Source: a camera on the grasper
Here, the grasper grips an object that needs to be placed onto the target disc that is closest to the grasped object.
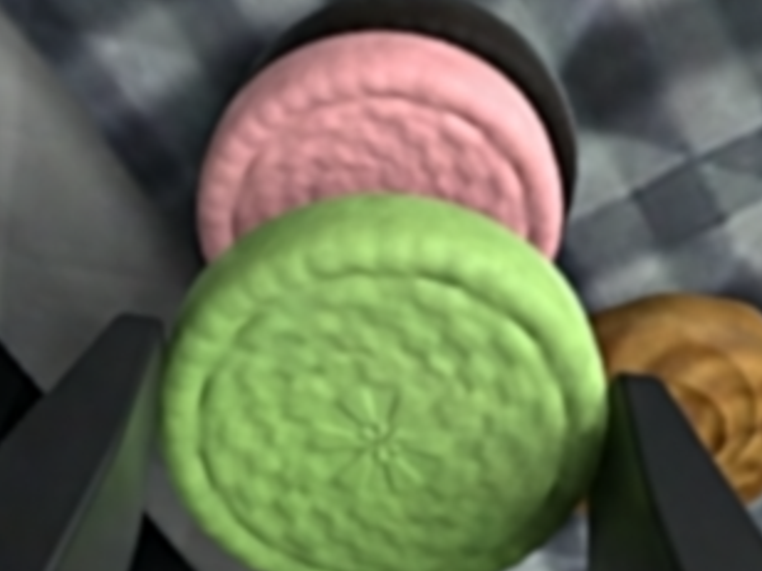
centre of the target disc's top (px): (378,237)
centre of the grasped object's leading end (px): (380,379)
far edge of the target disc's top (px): (376,377)
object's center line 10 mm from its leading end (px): (379,441)
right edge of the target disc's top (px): (559,239)
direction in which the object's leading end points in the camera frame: [0.02, -0.40, 0.91]
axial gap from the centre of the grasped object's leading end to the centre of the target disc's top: 13.4 mm
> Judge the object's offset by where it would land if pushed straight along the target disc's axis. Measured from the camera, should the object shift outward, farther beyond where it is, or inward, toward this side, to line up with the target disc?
Inward
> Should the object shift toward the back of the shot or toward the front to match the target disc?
Toward the front
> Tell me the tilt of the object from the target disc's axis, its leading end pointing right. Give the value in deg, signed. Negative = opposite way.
0
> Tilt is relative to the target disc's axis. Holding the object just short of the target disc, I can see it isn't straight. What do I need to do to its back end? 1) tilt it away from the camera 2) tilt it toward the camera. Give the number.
1
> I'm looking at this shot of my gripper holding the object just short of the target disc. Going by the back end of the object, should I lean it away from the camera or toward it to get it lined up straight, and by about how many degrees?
Away from the camera, 6°
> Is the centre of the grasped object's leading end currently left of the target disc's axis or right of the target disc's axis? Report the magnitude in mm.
right, 0.4 mm
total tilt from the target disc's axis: 6°
